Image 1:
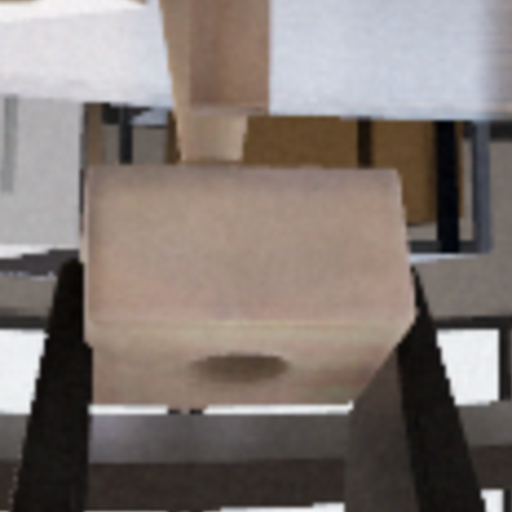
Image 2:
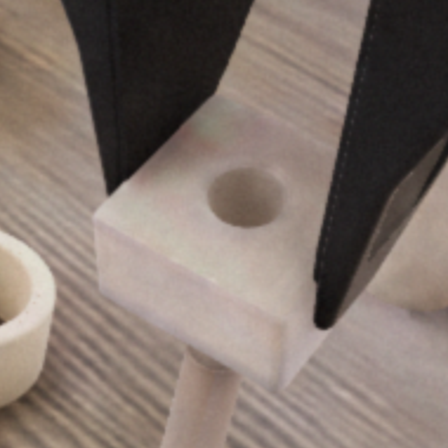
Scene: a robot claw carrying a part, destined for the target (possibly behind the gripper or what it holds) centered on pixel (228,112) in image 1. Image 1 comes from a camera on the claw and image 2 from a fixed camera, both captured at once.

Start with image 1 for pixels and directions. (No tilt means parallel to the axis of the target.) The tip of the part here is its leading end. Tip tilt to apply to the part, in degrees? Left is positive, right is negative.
-3.2°

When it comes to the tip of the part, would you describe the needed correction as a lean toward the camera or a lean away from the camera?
Toward

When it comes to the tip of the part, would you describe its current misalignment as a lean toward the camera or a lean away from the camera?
Away

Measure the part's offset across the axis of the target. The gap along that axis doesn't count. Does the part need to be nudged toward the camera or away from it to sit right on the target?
Toward it

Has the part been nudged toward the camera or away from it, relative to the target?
Away from it

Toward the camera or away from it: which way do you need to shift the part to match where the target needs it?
Toward
